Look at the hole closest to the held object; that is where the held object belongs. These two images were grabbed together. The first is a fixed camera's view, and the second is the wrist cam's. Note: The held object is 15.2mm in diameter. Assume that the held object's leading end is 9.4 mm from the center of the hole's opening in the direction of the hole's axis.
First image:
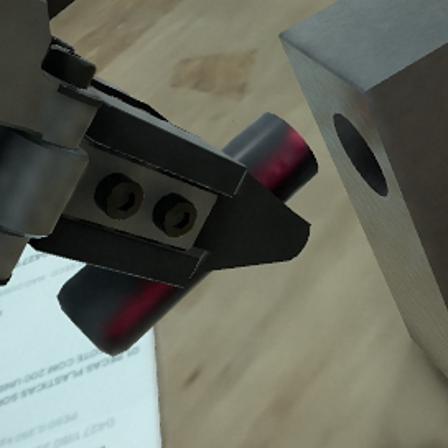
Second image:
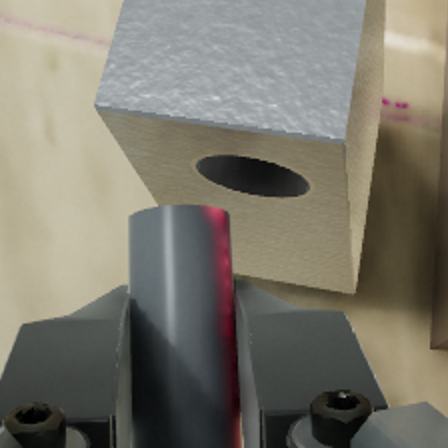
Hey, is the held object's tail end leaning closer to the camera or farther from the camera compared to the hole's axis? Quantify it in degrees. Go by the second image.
Farther, 1°
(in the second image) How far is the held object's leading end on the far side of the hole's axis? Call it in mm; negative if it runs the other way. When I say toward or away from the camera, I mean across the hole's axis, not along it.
-2.5
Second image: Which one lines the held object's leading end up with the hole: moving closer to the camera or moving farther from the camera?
Farther
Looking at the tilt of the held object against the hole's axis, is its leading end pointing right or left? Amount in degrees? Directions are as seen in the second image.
Left, 15°
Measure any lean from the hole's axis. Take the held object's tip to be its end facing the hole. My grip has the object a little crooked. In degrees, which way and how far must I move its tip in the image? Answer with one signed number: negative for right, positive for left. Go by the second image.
-15°
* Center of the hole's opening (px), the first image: [360, 155]
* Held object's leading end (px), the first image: [289, 144]
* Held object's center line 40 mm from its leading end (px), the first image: [123, 292]
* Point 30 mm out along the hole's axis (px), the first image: [219, 241]
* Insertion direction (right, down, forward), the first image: [0.83, -0.51, 0.24]
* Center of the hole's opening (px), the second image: [252, 177]
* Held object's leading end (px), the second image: [178, 217]
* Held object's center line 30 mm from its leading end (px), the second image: [185, 434]
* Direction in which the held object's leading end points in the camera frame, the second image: [-0.04, -0.91, 0.41]
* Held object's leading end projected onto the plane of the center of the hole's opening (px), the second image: [192, 159]
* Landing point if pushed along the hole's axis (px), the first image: [330, 119]
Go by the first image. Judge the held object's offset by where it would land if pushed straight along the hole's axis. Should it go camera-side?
Yes.
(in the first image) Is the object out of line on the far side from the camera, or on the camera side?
On the far side from the camera, 5.2 mm.
